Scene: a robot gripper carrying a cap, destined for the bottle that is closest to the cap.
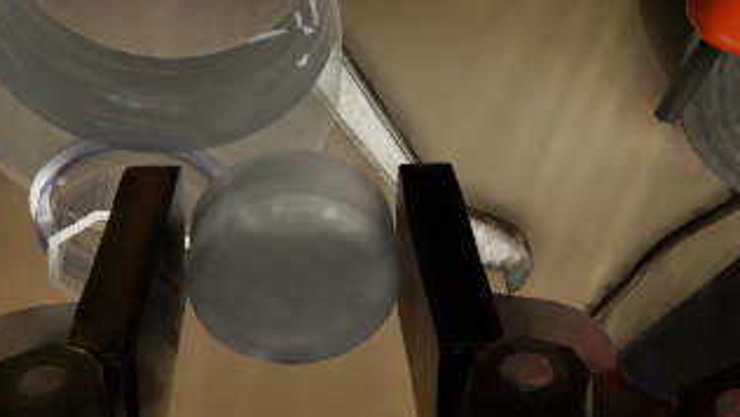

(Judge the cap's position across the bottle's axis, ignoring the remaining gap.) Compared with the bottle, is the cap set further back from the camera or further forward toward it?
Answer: Further forward
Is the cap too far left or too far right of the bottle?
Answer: right
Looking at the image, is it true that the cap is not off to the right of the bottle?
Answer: No
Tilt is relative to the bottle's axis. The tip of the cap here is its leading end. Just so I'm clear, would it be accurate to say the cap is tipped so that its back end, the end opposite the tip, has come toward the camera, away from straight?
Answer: Yes
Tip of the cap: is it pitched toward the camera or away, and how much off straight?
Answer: Away, 6.7°
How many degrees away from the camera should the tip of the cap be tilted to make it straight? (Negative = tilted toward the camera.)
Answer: -6.7°
